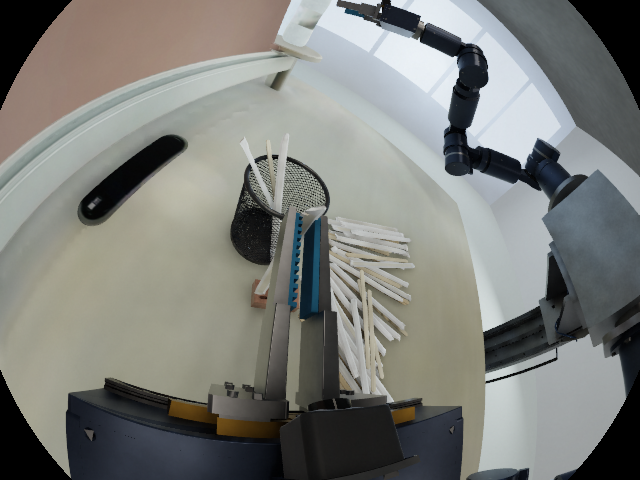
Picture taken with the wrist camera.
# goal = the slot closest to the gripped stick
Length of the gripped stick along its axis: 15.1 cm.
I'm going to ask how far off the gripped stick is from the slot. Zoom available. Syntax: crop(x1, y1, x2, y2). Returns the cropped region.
crop(200, 240, 300, 340)
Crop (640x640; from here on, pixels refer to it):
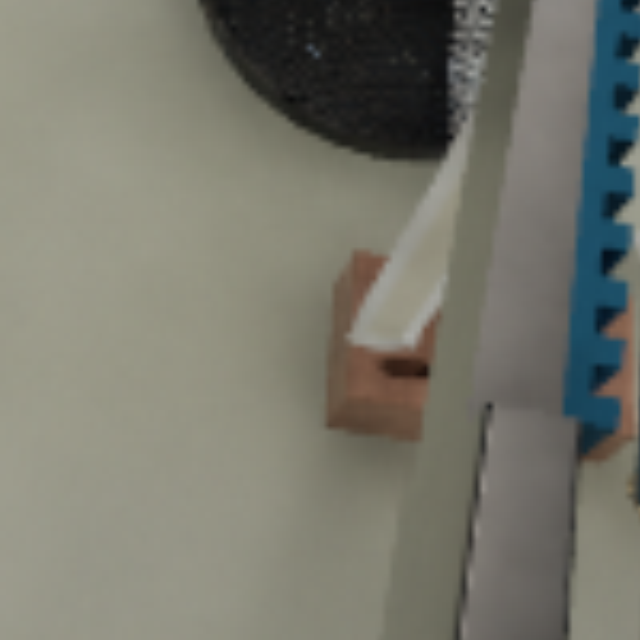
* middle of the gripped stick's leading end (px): (379,342)
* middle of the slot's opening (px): (406,368)
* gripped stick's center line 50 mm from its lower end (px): (445,239)
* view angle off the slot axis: 25°
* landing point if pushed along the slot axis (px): (364,362)
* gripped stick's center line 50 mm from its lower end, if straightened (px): (478,208)
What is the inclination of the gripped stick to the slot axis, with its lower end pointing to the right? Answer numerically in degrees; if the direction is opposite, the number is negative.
+4
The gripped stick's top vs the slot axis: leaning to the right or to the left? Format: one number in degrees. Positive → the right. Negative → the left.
-4
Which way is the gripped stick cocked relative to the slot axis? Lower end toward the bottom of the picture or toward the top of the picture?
up
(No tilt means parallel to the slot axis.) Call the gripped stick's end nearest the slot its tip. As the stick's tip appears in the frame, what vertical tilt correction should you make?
Tip tilted down
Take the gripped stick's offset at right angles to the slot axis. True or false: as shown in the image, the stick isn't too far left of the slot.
False
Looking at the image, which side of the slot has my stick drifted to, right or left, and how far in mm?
Left, 7 mm
